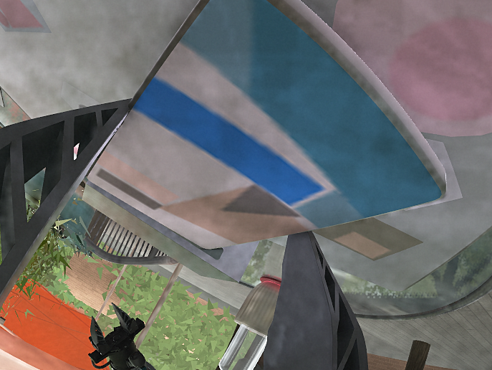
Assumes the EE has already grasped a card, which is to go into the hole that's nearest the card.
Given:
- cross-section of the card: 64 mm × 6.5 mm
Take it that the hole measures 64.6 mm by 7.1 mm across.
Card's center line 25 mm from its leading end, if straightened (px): (167, 202)
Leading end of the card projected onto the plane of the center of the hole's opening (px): (141, 214)
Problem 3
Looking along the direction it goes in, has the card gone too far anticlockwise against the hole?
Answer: Yes
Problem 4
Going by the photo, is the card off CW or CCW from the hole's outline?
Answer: It's off 4° CCW.
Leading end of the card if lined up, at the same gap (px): (183, 219)
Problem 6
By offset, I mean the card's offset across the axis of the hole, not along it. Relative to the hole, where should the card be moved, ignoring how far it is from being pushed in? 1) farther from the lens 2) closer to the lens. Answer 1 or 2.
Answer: 1
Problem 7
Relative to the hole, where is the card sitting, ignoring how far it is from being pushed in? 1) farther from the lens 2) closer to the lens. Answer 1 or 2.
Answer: 2
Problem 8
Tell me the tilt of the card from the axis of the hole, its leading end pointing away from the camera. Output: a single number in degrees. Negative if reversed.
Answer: -8
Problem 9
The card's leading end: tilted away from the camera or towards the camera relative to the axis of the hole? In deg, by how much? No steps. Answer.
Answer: 8 deg towards
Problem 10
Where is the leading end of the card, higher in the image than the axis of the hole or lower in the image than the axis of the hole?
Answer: Higher
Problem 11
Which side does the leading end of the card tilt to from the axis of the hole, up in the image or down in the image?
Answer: Down
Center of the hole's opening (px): (171, 222)
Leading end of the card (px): (150, 210)
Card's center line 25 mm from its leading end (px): (175, 197)
